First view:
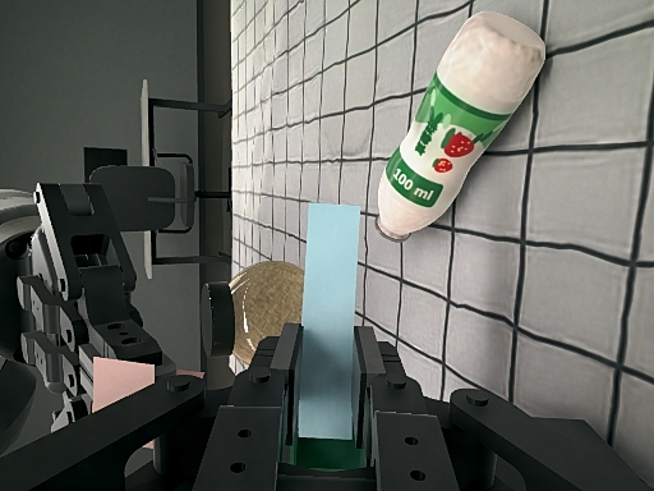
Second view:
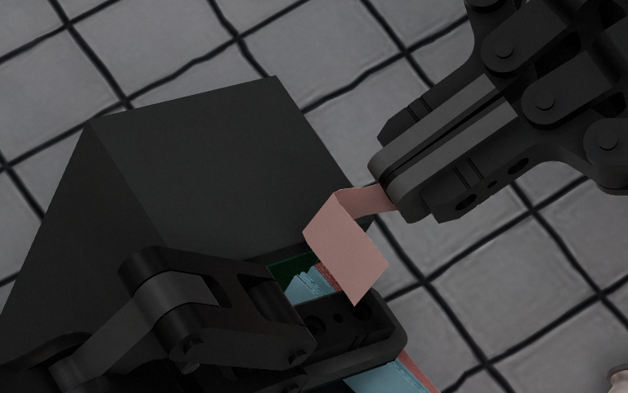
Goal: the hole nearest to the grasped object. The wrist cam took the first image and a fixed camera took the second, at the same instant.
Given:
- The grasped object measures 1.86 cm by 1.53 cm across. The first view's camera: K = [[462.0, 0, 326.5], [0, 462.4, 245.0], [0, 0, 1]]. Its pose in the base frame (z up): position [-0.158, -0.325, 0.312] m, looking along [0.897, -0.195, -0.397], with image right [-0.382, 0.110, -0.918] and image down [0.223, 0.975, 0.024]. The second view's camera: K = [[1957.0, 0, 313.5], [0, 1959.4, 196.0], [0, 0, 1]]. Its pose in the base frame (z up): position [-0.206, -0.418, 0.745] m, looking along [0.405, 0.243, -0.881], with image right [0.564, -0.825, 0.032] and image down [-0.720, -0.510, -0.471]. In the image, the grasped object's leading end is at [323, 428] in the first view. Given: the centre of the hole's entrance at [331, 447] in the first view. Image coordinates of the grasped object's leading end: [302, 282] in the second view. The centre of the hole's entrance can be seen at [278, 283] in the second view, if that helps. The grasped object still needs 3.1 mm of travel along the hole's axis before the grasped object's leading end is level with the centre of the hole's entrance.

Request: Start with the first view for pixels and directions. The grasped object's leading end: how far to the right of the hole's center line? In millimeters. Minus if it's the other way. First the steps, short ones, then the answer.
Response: Leading end at [323, 428], hole at [331, 447]
Gap along the axis ≈ 3.1 mm
Pushed straight in, it lands at [323, 436]
Its miss has a component of 8.6 px left
Scale that way ≈ 3.01 px/mm
Offset = 8.6 / 3.01 = 2.9 mm
Answer: -2.9
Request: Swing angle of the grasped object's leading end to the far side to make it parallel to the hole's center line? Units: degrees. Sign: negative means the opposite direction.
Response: 11
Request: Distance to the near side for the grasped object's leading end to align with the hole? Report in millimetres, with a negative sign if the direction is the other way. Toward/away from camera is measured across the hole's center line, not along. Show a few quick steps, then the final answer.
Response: The first view: leading end at [323, 428], hole at [331, 447]
The second view: leading end at [302, 282], hole at [278, 283]
Let g be the gap along the axis, d the offset away from the first view's camera, and s the offset to the right in the first view
s ≈ -2.8 mm
In the first view it looks 5.4 mm out along the axis: 0.82 g + 0.57 d + 0.01 s = 5.4
In the second view it looks 5.8 mm across the axis (right is positive): 0.77 d - 0.64 s = 5.8
Solving: g = 3.0 mm, d = 5.2 mm
Answer: 5.2
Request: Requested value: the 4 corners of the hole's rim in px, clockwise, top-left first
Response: [295, 426], [366, 430], [371, 471], [291, 466]
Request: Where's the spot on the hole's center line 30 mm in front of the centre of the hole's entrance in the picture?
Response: [336, 361]
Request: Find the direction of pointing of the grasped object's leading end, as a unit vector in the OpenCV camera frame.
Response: [-0.05, 1.00, 0.00]
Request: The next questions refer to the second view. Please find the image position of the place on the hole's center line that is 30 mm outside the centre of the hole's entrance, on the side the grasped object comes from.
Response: [334, 369]
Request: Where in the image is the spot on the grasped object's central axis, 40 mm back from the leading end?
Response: [398, 386]
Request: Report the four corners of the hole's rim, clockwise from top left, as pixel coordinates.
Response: [263, 267], [324, 248], [292, 299], [233, 318]
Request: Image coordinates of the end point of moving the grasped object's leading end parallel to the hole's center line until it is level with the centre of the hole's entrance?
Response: [296, 273]
